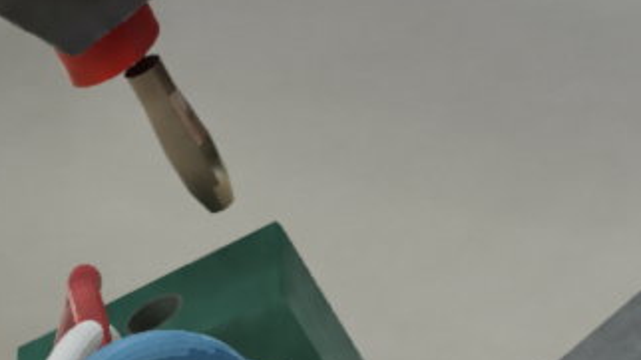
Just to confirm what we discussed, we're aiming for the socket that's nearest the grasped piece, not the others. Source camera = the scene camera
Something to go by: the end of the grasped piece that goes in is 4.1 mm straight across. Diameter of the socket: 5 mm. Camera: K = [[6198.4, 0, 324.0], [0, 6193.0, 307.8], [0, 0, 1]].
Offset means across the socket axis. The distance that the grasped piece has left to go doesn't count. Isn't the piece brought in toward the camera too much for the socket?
No
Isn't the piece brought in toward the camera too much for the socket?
No
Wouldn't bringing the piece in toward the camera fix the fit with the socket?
Yes
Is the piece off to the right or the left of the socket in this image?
The right
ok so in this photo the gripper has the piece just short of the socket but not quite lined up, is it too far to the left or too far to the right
too far to the right
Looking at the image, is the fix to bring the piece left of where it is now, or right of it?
The fix is to bring it left.
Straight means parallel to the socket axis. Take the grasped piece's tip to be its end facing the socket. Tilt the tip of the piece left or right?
Right
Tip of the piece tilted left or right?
Left
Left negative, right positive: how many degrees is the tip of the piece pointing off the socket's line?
-3°
